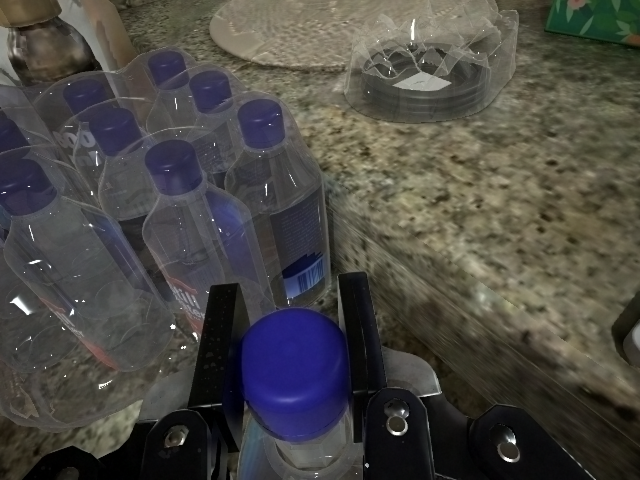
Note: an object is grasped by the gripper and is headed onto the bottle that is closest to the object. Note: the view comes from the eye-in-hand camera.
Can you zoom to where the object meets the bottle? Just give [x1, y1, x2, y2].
[210, 300, 380, 470]
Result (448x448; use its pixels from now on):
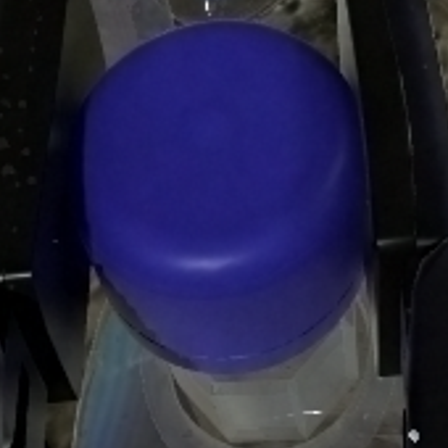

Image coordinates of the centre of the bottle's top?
(253, 288)

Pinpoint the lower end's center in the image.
(235, 232)

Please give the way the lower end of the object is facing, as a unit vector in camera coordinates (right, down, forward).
[0.08, 0.73, 0.68]

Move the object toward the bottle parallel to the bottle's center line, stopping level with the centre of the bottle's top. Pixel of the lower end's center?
(246, 276)

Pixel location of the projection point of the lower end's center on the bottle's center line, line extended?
(242, 245)

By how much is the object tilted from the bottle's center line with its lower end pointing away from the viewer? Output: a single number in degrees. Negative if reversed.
-3

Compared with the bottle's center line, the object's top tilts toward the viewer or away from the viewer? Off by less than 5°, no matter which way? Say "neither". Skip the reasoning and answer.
neither

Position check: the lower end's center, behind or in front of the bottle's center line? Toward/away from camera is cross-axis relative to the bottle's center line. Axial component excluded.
behind

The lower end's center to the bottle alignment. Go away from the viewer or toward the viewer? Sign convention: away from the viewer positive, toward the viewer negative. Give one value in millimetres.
-1.5
